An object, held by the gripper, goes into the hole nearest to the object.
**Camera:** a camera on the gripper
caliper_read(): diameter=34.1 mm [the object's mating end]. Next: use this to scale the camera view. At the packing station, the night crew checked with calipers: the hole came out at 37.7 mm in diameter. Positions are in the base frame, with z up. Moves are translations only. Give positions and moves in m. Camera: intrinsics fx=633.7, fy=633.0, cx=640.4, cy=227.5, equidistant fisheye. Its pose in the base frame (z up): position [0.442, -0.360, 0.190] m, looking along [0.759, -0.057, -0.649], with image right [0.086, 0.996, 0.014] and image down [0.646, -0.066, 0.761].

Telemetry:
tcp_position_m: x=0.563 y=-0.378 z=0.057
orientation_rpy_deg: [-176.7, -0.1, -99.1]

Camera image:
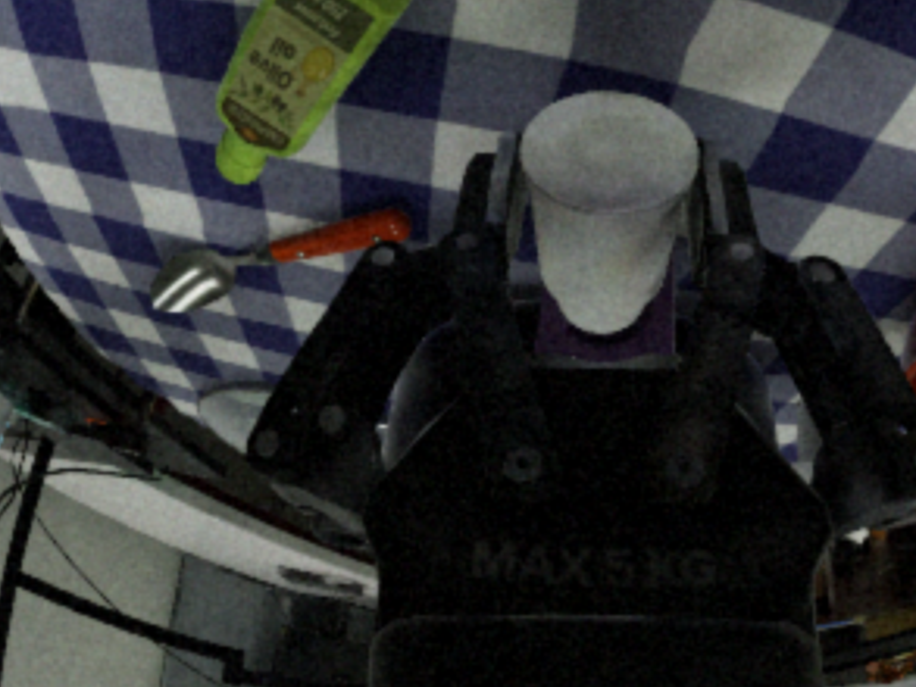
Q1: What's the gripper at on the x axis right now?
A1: 0.563 m

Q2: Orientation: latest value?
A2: [-176.7, -0.1, -99.1]
